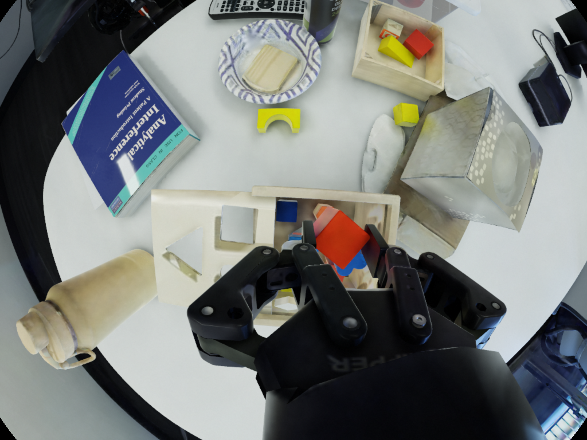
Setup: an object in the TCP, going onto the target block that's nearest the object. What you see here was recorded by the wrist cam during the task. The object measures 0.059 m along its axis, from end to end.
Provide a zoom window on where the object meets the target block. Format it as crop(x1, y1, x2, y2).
crop(280, 180, 380, 280)
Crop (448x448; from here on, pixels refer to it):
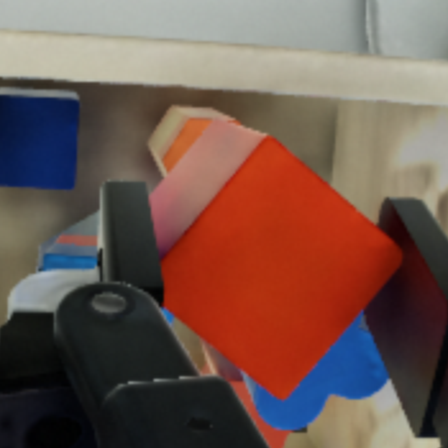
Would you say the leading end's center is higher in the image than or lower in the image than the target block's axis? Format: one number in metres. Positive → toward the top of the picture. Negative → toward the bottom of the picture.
-0.0010
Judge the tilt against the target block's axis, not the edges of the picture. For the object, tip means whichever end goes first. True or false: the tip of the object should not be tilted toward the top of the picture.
False
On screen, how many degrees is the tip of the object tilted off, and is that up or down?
2°, down
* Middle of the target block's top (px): (212, 163)
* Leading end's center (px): (224, 216)
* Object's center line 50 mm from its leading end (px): (271, 260)
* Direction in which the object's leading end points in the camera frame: [0.00, -0.10, 0.99]
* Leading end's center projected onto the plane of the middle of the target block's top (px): (179, 166)
